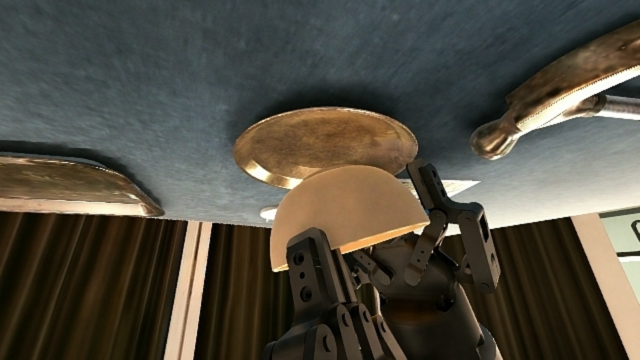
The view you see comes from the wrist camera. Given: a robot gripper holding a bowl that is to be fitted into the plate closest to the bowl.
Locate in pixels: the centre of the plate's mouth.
(325, 163)
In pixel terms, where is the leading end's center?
(329, 178)
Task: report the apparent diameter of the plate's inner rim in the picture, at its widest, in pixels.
174 px
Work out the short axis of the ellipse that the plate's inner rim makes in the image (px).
79 px
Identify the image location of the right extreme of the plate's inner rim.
(409, 160)
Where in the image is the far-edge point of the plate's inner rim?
(327, 190)
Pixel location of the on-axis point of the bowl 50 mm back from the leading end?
(348, 238)
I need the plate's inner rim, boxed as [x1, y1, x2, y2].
[239, 111, 412, 190]
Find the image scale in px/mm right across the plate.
1.3
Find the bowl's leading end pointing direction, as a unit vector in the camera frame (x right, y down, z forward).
[-0.28, -0.90, 0.33]
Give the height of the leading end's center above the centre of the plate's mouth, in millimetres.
9.3 mm
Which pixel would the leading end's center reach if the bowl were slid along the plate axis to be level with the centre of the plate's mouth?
(328, 168)
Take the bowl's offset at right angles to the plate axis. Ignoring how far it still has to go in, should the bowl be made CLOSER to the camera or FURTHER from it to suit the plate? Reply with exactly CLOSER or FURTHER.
CLOSER
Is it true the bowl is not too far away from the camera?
No
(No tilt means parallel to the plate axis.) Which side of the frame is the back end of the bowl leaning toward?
Right
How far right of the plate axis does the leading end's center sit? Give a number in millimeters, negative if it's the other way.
2.3
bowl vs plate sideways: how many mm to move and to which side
2.3 mm, left
